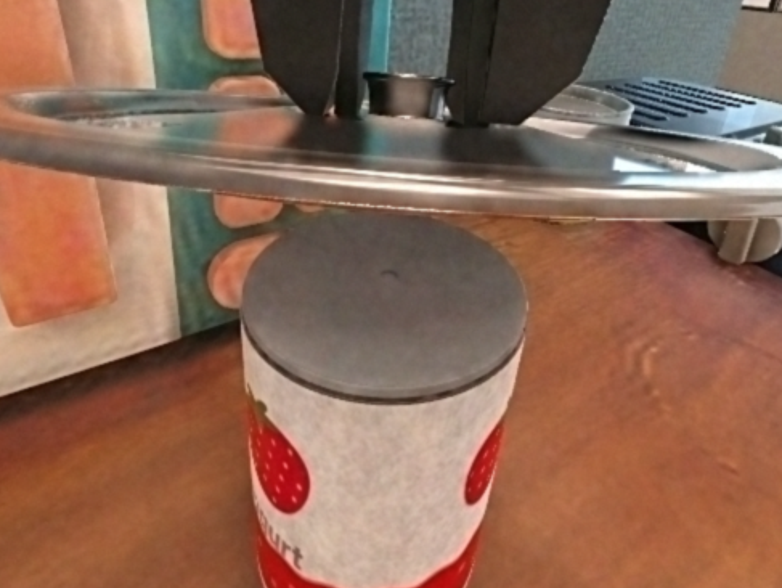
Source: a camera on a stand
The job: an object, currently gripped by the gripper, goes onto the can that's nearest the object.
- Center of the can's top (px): (388, 274)
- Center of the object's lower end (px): (403, 142)
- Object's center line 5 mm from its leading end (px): (406, 107)
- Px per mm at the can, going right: 6.2
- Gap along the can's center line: 22.6 mm
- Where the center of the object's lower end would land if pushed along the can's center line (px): (392, 275)
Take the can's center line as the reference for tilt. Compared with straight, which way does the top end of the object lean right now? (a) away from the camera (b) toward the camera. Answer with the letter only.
a
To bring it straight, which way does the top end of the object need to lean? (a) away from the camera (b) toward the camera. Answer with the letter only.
b
